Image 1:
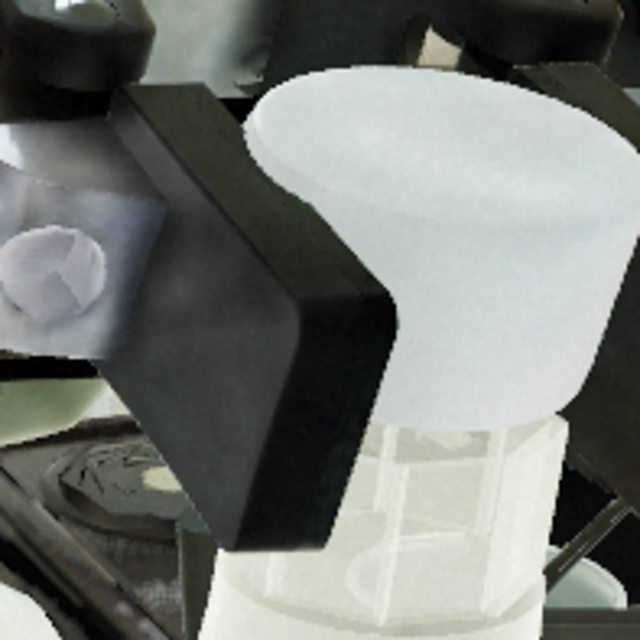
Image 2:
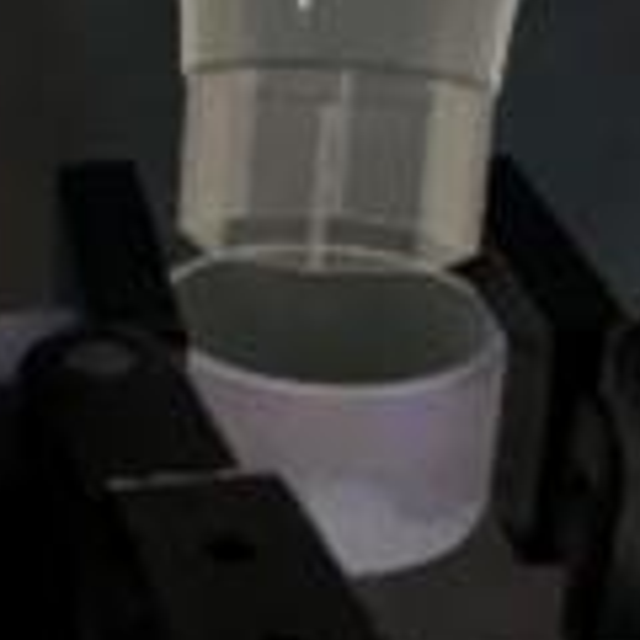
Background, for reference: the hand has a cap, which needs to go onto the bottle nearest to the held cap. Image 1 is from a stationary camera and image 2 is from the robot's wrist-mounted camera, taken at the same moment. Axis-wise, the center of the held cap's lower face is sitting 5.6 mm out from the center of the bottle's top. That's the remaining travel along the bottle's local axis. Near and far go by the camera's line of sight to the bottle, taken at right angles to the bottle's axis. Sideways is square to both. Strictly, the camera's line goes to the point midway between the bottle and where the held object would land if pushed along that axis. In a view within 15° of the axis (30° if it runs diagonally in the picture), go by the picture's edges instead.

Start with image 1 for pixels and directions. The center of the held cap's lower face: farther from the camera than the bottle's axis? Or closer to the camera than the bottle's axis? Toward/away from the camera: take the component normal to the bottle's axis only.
Farther
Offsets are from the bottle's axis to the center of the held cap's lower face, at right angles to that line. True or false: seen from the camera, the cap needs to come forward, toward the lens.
True
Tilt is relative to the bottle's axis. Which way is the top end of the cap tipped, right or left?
It's tipped right.
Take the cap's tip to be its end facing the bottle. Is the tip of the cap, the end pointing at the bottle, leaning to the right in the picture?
No
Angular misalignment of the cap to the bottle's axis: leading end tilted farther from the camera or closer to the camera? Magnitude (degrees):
7° farther
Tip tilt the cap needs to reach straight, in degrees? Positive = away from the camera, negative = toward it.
-7°
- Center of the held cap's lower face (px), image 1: (389, 336)
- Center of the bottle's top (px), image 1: (401, 413)
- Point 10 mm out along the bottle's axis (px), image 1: (419, 293)
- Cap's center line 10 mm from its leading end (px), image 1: (423, 221)
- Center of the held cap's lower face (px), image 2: (323, 312)
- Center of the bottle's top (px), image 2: (325, 240)
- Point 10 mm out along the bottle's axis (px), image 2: (316, 354)
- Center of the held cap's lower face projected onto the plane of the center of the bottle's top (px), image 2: (328, 247)
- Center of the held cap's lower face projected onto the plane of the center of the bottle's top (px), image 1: (380, 401)
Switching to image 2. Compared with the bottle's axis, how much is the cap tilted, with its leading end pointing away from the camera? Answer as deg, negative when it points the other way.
-11
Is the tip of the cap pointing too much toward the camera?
Yes
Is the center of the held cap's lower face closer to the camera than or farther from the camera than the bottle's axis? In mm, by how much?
3 mm closer
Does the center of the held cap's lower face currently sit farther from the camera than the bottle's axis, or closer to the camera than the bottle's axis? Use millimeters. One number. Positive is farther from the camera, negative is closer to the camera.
-3
